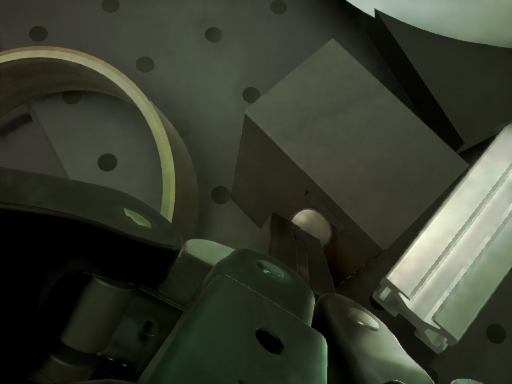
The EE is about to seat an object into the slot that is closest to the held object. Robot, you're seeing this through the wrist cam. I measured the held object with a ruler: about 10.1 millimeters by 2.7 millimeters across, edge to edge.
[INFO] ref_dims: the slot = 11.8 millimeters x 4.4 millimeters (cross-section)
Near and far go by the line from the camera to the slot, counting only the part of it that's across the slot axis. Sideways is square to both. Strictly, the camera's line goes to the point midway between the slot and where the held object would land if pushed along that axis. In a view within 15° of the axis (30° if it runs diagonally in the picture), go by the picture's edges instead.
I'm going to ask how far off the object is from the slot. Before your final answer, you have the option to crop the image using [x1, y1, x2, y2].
[270, 150, 370, 250]
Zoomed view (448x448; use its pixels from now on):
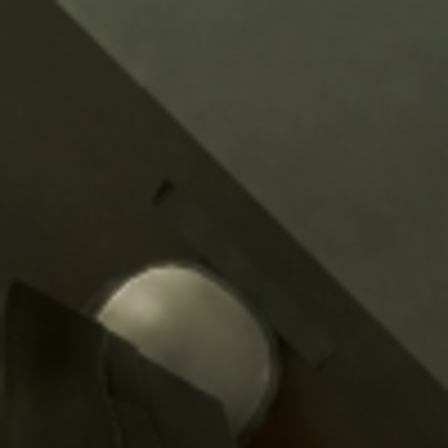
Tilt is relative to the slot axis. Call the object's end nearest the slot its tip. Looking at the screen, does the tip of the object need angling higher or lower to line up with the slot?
Lower
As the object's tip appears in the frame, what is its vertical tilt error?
Tip tilted up
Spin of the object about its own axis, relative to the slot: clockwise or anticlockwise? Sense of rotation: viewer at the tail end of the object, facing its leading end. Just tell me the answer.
Clockwise
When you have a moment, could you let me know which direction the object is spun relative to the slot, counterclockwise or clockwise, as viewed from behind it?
Clockwise
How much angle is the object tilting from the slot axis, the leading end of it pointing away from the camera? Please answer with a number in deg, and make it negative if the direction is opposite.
0
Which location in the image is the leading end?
[228, 289]
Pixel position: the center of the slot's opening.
[242, 275]
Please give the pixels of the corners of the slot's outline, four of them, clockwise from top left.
[165, 175], [339, 349], [318, 372], [150, 203]
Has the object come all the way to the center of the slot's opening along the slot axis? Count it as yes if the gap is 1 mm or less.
Yes
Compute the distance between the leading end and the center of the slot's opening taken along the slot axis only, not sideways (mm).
0.4 mm
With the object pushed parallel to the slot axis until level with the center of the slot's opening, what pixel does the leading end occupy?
[235, 283]
